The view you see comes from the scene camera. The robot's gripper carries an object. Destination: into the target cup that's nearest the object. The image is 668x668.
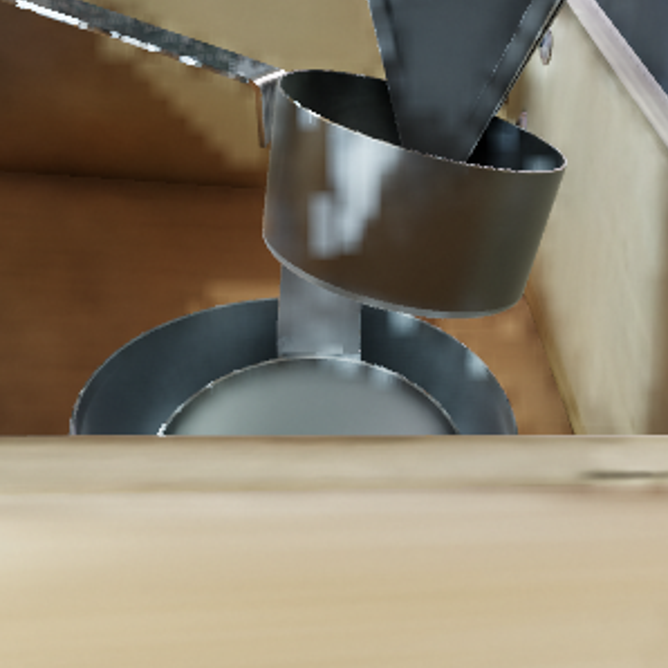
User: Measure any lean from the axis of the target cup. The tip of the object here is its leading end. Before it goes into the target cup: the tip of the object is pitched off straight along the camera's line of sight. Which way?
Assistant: Toward the lens
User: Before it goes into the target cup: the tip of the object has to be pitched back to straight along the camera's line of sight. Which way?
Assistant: Away from the lens
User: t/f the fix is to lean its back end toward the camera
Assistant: true
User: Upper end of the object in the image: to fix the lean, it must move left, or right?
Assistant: left
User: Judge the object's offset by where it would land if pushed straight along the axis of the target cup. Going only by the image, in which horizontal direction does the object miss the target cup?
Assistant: Rightward
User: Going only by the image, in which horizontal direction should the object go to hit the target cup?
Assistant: Leftward
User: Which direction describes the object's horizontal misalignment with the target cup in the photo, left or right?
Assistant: Right
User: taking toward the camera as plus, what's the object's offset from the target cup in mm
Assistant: -26.3 mm
